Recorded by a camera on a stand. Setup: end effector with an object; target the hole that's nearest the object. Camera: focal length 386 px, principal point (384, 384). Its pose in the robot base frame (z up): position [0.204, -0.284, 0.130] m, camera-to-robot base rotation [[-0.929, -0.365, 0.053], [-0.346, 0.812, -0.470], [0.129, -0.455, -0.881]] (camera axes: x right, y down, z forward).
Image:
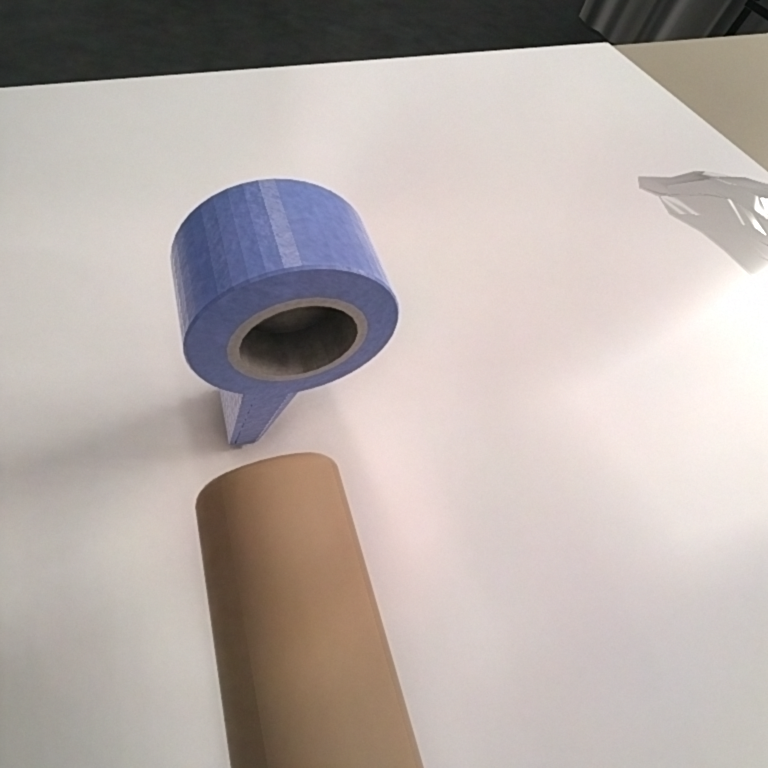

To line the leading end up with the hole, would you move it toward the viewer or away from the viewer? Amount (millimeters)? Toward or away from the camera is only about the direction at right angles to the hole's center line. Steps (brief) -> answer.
Leading end at (268, 473), hole at (301, 344)
Gap along the axis ≈ 27.0 mm
Pushed straight in, it lands at (242, 355)
Its miss has a component of 2.0 px toward the viewer
Scale that way ≈ 2.46 px/mm
Offset = 2.0 / 2.46 = 0.8 mm
Final answer: away, 0.8 mm
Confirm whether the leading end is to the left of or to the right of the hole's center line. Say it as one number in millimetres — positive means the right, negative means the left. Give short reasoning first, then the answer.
Leading end at (268, 473), hole at (301, 344)
Gap along the axis ≈ 27.0 mm
Pushed straight in, it lands at (242, 355)
Its miss has a component of 59.4 px to the left
Scale that way ≈ 4.64 px/mm
Offset = 59.4 / 4.64 = 12.8 mm
Final answer: -12.8
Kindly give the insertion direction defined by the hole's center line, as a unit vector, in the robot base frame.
[0.64, -0.77, 0.00]
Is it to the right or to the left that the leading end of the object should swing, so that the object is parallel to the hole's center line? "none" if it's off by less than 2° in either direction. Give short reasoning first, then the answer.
Leading end at (268, 473)
30 mm back along its center line: (306, 651)
If it were straight, that would be at (307, 652)
The difference has a component of 1.1 px to the left
At about 6.68 px/mm, that's 1.1 / 6.68 = 0.2 mm
Its tail end leans asin(0.2 / 30) = 0° that way
Final answer: none
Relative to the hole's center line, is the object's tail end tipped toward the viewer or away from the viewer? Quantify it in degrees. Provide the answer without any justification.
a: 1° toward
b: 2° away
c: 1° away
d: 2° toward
b
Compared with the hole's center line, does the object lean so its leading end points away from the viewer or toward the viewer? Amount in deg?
toward, 2°
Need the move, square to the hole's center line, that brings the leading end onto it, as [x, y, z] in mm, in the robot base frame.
[-9.9, -8.2, -0.7]
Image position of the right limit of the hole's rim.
(357, 332)
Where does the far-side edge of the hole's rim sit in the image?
(304, 373)
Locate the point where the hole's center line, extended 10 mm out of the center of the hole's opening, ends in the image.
(312, 382)
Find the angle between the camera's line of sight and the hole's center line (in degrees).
57°
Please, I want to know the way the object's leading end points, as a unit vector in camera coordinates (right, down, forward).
[-0.32, -0.87, 0.37]
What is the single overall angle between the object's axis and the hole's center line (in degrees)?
2°
